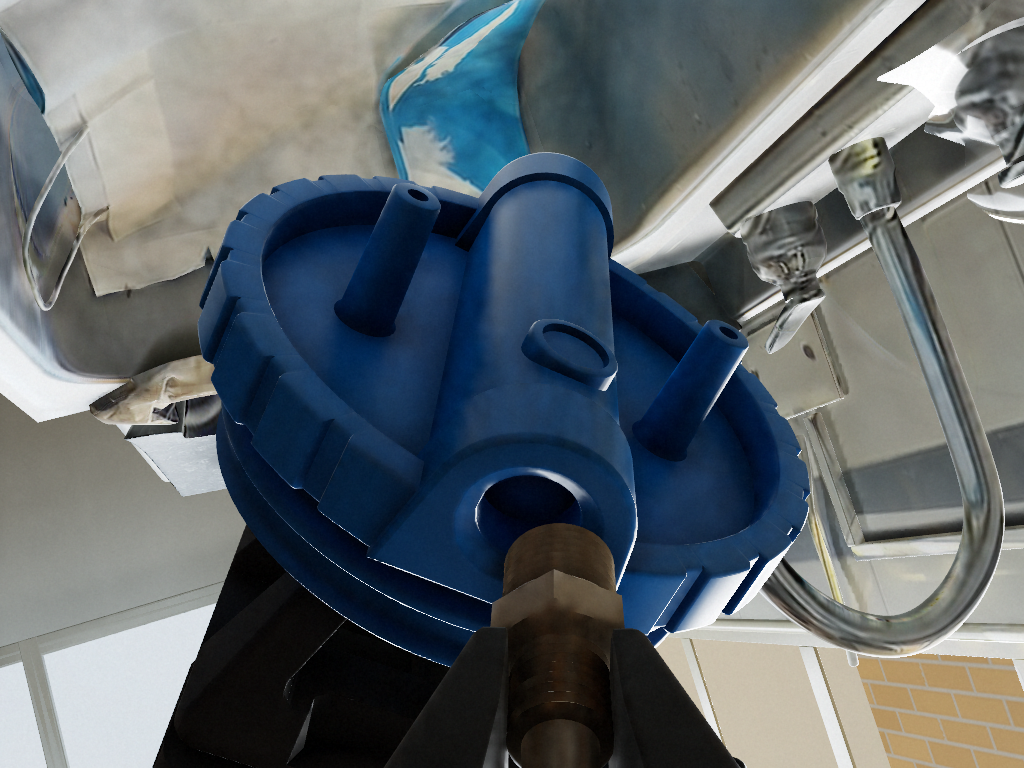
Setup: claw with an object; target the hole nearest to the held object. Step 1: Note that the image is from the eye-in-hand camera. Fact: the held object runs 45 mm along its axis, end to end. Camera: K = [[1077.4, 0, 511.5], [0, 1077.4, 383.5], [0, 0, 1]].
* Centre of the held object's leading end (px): (559, 565)
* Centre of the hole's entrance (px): (527, 528)
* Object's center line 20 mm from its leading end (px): (560, 681)
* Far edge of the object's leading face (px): (557, 608)
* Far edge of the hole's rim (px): (526, 580)
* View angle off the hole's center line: 38.0°
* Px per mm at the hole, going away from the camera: 6.2
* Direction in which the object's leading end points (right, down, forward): [0.03, -0.47, 0.88]
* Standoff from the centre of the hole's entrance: 7 mm
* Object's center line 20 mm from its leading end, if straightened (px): (557, 687)
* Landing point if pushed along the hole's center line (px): (559, 528)

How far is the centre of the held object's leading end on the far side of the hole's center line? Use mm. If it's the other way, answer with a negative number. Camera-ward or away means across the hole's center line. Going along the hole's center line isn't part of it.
0

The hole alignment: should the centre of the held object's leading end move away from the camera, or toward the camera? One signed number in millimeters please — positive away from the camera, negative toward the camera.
0

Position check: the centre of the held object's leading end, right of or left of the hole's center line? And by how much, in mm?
4 mm right

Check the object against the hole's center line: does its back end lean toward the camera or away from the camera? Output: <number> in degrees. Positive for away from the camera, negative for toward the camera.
-2.6

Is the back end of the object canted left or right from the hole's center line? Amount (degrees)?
0.7° right

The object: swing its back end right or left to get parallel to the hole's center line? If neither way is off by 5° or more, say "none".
none
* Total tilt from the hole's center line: 2.7°
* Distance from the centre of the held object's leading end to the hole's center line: 4 mm
